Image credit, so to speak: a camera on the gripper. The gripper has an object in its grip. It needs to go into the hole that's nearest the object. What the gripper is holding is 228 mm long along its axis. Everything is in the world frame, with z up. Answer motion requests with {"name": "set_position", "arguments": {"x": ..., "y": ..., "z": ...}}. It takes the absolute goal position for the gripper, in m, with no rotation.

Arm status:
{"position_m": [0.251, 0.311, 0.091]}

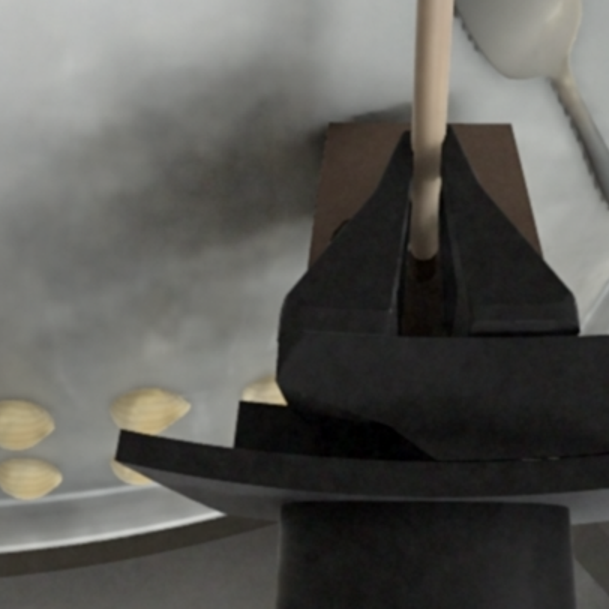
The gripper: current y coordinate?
0.311 m
